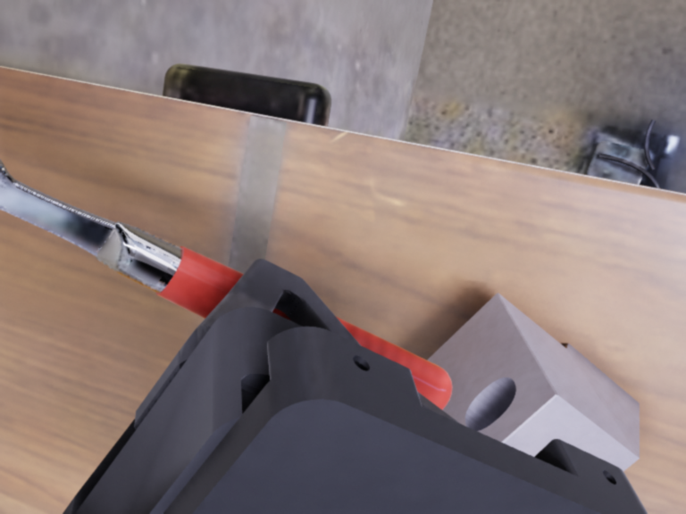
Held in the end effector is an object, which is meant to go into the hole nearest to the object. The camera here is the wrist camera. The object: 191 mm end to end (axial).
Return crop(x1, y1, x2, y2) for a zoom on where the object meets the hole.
crop(400, 324, 590, 514)
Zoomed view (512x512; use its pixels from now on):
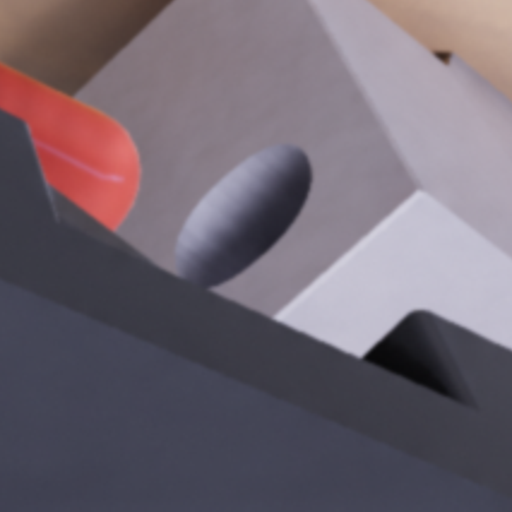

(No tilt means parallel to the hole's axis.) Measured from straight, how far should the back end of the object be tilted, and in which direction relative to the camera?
4°, away from the camera

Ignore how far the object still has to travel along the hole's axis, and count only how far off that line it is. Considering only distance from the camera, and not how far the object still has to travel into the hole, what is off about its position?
It is too close to the camera

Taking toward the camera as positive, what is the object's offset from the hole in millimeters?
4 mm

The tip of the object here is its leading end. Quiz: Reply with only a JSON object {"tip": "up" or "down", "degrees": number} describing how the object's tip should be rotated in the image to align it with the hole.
{"tip": "down", "degrees": 8}

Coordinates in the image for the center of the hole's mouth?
(241, 216)

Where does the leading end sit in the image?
(110, 208)

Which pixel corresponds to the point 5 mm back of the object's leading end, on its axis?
(75, 191)

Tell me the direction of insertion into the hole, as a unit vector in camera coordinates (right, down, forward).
[0.74, 0.56, 0.36]

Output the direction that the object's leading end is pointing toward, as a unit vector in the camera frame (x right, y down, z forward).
[0.79, 0.44, 0.42]

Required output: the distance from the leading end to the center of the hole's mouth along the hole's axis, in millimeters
17 mm

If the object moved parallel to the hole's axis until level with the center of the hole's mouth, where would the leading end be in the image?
(222, 287)

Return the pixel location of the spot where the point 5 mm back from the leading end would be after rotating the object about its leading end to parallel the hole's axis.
(77, 184)
